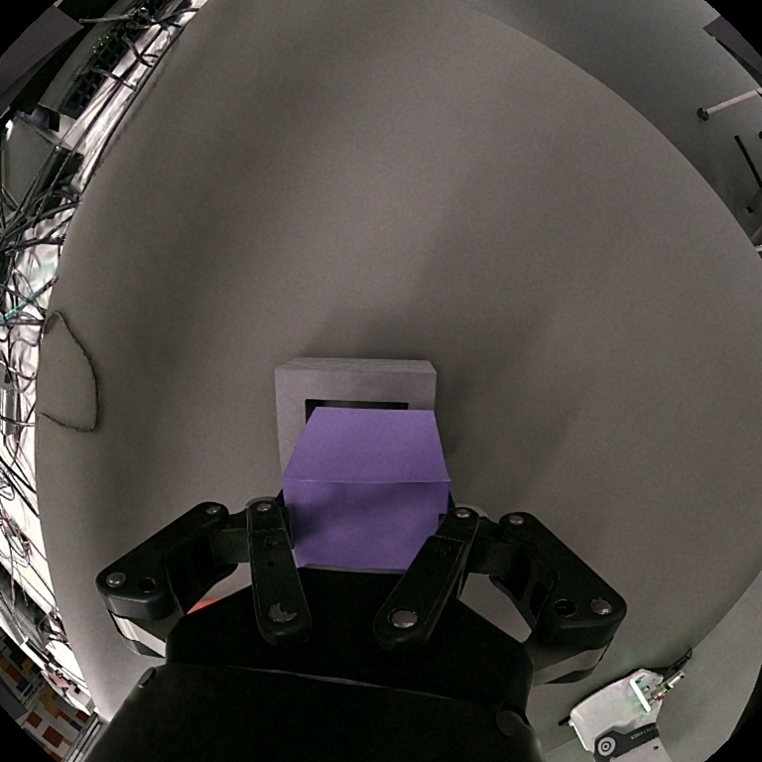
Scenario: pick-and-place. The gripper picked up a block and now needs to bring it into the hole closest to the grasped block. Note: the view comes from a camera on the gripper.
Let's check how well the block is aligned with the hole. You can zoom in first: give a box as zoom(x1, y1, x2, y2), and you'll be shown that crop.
zoom(250, 390, 510, 650)
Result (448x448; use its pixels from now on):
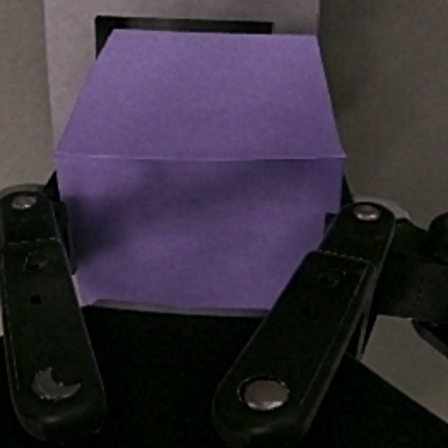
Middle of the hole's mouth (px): (184, 101)
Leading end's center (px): (214, 117)
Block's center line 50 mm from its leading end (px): (201, 224)
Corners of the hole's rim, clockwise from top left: (94, 15), (280, 21), (271, 180), (102, 171)
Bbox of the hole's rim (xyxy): [94, 15, 280, 180]
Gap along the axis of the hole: 22.8 mm
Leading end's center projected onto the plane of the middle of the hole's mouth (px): (219, 90)
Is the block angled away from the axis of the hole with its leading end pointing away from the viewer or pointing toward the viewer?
Toward
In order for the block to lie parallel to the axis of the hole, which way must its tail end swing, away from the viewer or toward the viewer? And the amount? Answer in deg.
Toward, 7°
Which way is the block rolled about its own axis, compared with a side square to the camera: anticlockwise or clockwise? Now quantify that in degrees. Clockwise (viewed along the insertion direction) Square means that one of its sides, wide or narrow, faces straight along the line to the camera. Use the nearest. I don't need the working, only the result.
Anticlockwise, 6°
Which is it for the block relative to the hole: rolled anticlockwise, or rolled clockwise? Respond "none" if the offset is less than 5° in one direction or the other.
none
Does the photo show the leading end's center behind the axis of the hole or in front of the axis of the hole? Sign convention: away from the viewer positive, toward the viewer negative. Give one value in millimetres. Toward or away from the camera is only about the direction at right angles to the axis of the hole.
-7.0
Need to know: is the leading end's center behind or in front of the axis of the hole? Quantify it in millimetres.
In front, 7.0 mm
